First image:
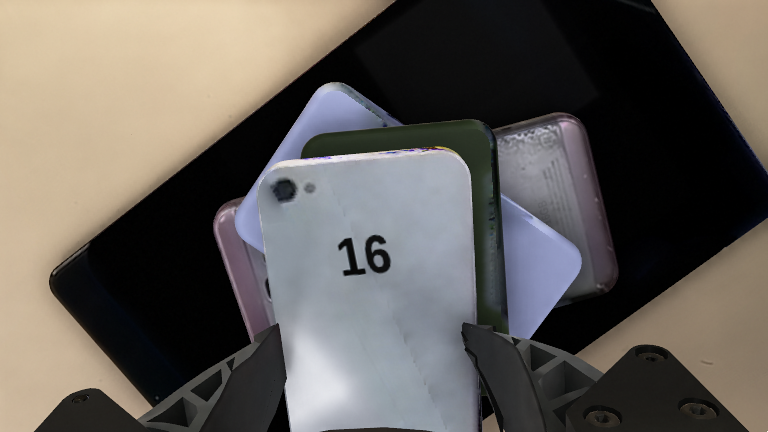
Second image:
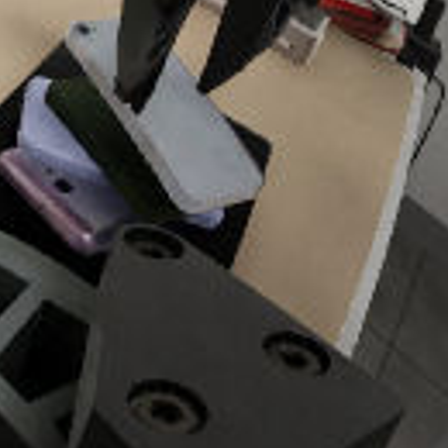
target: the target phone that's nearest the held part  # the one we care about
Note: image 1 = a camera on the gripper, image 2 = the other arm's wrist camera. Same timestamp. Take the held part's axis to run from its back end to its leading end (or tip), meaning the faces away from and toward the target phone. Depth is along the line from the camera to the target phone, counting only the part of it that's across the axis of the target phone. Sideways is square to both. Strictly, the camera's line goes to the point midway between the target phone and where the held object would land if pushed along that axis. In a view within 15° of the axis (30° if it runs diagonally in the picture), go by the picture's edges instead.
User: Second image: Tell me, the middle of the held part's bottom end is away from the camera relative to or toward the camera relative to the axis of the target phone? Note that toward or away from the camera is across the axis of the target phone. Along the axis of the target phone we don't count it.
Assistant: Toward
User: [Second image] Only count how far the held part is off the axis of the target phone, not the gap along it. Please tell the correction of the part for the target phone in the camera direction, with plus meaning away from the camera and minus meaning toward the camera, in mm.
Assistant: +17 mm
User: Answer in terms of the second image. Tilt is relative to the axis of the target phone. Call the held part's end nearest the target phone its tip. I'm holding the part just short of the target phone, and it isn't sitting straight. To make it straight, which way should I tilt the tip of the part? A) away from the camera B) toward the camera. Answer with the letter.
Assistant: B
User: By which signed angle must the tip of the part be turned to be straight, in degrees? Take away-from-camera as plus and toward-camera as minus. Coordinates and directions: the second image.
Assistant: -5°
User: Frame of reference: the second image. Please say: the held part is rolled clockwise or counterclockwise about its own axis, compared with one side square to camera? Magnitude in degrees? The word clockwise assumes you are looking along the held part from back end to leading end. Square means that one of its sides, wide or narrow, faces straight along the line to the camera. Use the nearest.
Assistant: Clockwise, 32 degrees
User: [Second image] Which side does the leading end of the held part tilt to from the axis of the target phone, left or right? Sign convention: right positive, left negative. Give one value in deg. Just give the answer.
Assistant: -5
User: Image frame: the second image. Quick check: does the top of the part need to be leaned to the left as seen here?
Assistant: Yes.
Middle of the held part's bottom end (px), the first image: (378, 334)
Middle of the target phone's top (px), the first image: (409, 270)
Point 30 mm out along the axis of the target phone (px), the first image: (415, 294)
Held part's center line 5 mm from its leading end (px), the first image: (378, 341)
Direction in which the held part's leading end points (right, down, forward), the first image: [-0.02, -0.27, 0.96]
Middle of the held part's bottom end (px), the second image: (161, 112)
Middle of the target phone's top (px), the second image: (141, 133)
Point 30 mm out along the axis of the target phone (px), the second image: (166, 80)
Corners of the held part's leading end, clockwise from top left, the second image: (57, 33), (139, 28), (263, 196), (182, 217)
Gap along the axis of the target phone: 23 mm
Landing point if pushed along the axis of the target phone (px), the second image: (140, 153)
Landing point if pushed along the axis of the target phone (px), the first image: (377, 311)
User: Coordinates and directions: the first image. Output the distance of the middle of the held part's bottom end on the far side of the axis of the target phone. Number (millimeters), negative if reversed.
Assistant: +13
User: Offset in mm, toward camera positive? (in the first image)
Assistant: -13 mm
